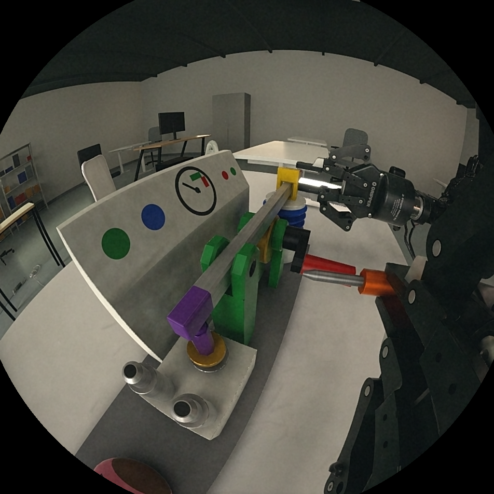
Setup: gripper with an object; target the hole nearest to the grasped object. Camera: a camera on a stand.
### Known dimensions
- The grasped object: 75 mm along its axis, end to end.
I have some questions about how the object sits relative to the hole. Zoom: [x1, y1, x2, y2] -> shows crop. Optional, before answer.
[210, 200, 350, 340]
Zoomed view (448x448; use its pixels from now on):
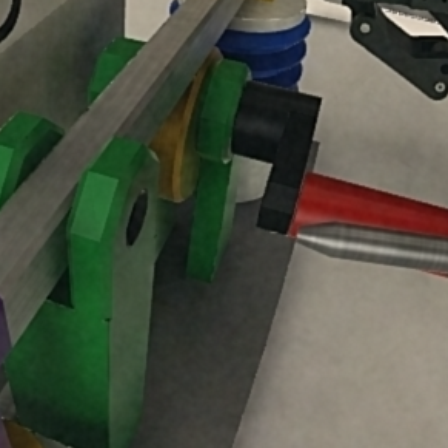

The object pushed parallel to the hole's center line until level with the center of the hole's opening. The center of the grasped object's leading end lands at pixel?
[146, 190]

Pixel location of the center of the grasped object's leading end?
[296, 233]

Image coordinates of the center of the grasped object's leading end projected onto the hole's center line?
[288, 263]

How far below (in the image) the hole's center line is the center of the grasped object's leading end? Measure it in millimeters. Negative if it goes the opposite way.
-5

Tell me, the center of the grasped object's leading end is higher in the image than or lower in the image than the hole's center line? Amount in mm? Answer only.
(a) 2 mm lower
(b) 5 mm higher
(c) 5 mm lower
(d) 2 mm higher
b

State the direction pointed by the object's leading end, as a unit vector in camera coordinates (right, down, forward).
[-0.95, -0.13, 0.28]

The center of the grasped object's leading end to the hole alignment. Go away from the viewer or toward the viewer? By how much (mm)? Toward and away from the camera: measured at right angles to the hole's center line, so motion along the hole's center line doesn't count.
1 mm toward

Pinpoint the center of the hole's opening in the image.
[137, 218]

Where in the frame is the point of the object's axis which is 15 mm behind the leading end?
[385, 246]

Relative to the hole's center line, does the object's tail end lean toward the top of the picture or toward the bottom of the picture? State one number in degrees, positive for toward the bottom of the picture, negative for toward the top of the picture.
-7.1

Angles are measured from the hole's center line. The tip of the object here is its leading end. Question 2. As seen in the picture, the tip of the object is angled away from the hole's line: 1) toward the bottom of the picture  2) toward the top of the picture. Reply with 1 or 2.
1

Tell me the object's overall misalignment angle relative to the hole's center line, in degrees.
7.2
